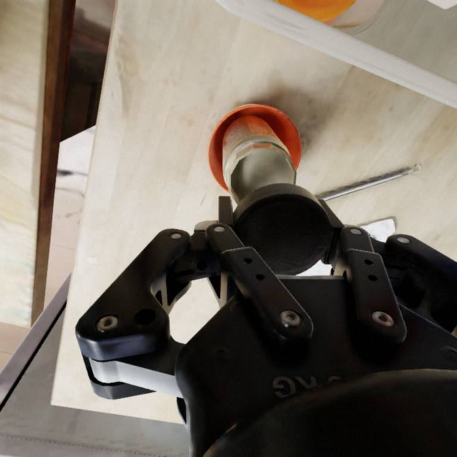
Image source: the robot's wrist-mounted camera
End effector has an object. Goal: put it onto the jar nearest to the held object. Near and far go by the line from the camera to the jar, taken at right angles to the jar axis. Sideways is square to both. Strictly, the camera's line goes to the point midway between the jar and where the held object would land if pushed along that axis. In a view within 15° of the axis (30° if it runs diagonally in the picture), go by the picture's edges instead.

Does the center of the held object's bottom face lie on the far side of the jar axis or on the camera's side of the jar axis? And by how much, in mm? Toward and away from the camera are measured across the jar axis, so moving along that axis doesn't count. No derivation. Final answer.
11.2 mm to the far side
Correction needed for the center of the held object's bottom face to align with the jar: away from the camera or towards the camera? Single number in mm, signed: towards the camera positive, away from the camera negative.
+11.2
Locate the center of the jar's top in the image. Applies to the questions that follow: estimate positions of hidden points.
(262, 182)
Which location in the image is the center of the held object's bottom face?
(276, 225)
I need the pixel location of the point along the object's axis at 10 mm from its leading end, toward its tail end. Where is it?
(279, 235)
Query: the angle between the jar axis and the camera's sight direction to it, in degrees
23
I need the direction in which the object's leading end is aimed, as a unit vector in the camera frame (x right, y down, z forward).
[-0.03, -0.50, 0.86]
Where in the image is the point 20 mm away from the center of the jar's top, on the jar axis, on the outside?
(267, 194)
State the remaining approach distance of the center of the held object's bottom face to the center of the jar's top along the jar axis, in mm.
35.7 mm
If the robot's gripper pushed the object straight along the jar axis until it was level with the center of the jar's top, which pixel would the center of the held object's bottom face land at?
(265, 198)
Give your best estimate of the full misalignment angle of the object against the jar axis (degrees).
1
